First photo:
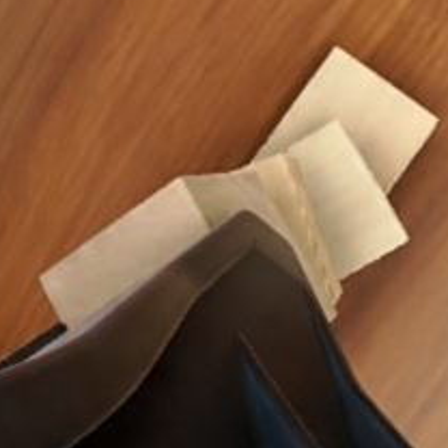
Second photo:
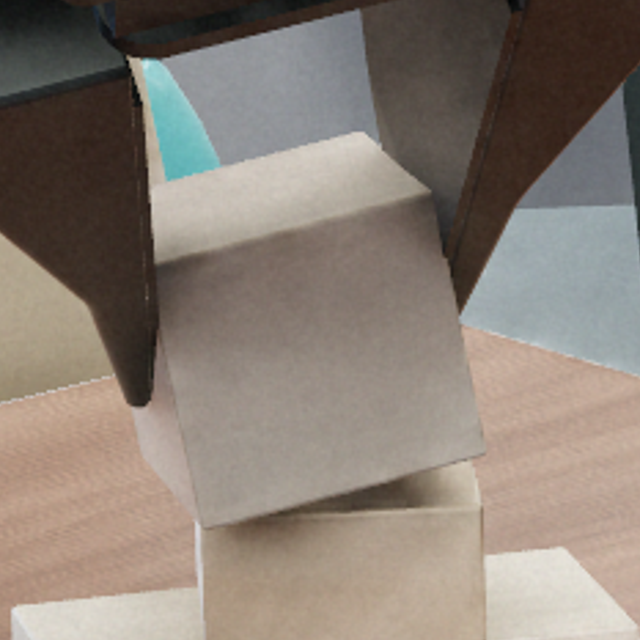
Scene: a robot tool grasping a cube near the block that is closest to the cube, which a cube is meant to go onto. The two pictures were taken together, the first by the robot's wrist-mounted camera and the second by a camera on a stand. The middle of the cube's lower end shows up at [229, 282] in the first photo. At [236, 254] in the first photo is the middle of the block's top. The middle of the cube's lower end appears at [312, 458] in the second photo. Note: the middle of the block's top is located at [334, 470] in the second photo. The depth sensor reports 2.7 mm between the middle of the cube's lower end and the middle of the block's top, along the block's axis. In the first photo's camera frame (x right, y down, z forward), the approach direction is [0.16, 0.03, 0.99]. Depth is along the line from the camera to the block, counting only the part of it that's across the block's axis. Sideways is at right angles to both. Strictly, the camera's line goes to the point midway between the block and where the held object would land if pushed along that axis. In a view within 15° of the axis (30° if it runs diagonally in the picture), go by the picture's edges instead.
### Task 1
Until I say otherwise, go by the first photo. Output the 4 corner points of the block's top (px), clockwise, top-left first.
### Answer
[142, 203], [283, 150], [337, 305], [192, 351]
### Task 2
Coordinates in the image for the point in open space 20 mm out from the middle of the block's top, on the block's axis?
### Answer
[204, 265]
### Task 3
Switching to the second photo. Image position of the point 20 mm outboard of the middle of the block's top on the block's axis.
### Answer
[327, 282]
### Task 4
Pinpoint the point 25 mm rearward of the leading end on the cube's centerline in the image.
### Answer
[264, 226]
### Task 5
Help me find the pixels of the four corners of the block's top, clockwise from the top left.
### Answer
[189, 436], [464, 423], [485, 505], [198, 518]
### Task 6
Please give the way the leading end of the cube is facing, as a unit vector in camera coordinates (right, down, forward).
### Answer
[0.20, 0.93, 0.30]
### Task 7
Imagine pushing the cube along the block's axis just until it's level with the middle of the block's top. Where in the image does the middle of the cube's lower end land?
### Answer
[313, 483]
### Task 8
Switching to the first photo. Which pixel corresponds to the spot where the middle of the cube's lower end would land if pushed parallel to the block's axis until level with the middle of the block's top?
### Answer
[232, 280]
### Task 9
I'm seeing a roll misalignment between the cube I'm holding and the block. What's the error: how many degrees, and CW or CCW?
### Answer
11° CCW
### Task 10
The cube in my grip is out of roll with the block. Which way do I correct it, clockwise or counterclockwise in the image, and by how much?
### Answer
Clockwise, by 11°.
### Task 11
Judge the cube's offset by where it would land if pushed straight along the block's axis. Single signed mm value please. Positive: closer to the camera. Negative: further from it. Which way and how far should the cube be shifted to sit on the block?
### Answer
2.7
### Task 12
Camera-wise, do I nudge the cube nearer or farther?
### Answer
nearer
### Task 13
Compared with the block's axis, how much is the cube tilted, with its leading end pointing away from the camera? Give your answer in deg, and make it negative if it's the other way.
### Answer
-9
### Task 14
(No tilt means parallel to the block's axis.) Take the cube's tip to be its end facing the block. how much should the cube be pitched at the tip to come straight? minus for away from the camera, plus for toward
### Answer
-9°
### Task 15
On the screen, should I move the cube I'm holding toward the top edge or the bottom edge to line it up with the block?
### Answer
top
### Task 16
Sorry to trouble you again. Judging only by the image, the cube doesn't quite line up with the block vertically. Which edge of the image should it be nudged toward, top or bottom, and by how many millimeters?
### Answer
Top, 4.1 mm
